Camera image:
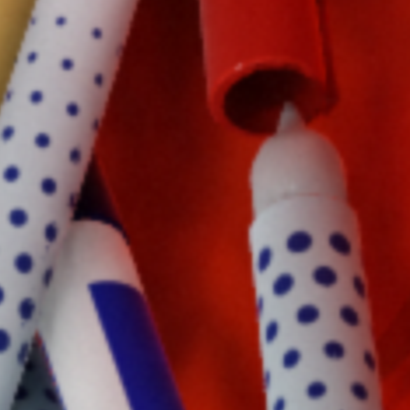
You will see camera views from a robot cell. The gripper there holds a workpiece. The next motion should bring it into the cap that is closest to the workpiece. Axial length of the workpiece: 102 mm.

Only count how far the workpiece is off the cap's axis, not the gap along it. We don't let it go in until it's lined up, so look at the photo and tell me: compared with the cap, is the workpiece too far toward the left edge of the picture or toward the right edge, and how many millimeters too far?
Toward the right edge, 2 mm
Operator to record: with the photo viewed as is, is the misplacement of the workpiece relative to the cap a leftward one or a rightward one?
Rightward
